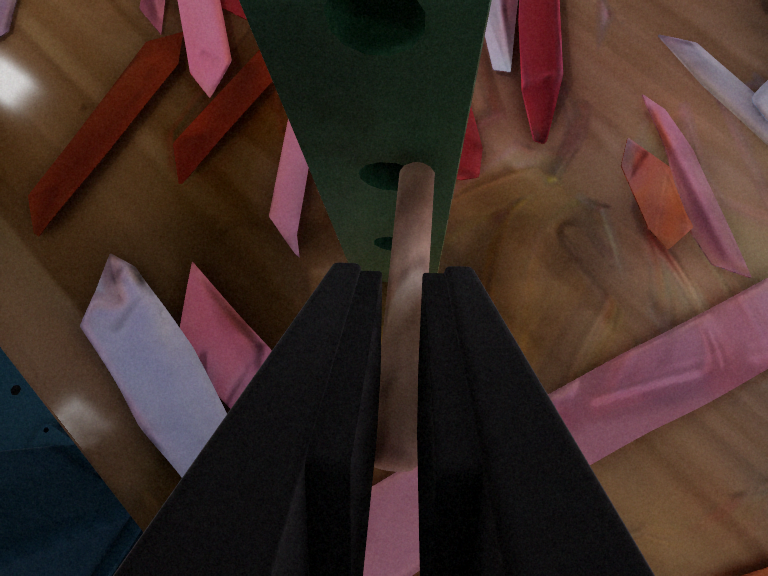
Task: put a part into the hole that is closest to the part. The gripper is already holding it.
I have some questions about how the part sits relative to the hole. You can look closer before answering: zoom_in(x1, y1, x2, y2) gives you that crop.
zoom_in(280, 80, 570, 370)
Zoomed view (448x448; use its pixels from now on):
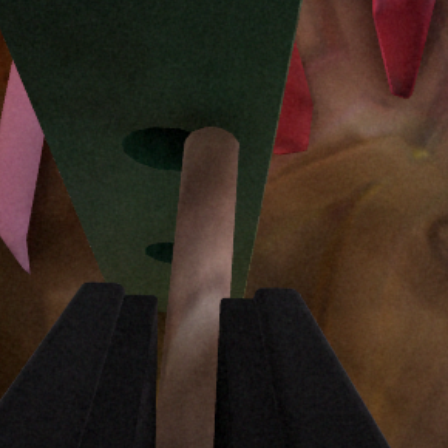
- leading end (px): [212, 142]
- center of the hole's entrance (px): [168, 150]
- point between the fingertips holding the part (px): [185, 404]
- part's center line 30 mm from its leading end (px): [194, 355]
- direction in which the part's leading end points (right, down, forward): [0.09, -0.87, 0.49]
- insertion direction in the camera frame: [0.11, -0.97, 0.23]
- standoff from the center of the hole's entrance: 2.4 mm
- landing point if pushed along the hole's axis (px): [213, 125]

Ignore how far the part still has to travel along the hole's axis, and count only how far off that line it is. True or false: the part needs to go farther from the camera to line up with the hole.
True

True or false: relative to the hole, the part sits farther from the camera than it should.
False

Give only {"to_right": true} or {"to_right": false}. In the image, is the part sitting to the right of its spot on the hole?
{"to_right": true}

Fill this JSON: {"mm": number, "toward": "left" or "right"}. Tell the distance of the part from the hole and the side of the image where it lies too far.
{"mm": 5.5, "toward": "right"}

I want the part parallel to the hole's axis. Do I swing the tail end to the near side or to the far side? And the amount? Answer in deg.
far side, 15°

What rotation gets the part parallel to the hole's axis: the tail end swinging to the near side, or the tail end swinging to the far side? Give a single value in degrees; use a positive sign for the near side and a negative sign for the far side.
-15
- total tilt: 15°
